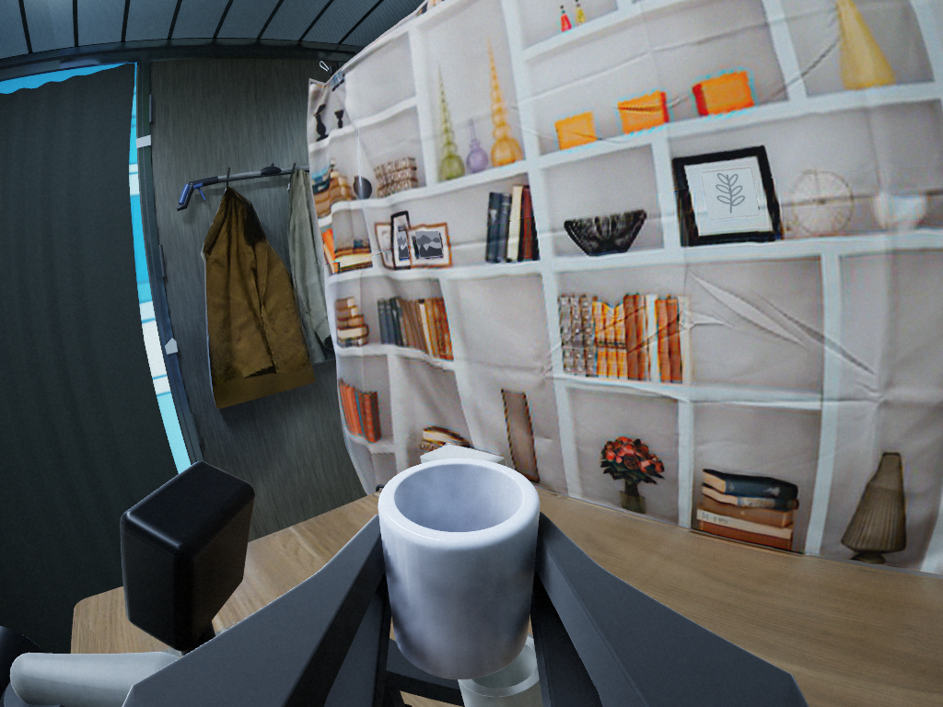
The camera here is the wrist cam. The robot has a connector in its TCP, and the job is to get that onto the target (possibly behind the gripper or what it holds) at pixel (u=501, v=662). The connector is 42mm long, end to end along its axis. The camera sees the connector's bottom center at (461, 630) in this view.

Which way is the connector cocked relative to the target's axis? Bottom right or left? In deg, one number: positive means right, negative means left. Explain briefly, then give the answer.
Bottom at (461, 630)
30 mm back along its center line: (459, 540)
If it were straight, that would be at (439, 533)
The difference has a component of 18.7 px right
At about 4.54 px/mm, that's 18.7 / 4.54 = 4.1 mm
Its top leans asin(4.1 / 30) = 8° that way, so its bottom points left
So: -8
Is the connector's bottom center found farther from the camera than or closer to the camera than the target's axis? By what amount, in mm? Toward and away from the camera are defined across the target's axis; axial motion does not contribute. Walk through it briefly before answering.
Bottom at (461, 630), target at (501, 662)
Gap along the axis ≈ 19.0 mm
Pushed straight on, it lands at (472, 678)
Its miss has a component of 9.8 px closer to the camera
Scale that way ≈ 2.47 px/mm
Offset = 9.8 / 2.47 = 4.0 mm
So: closer, 4.0 mm
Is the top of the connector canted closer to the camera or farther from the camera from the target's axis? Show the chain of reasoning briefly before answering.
If it were straight, the connector would be seen about 49° from end-on
It's seen about 41° from end-on
Its top leans 49 - 41 = 8° closer to the camera, so its bottom points farther from the camera
So: closer
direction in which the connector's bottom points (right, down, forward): [0.00, 0.96, 0.27]
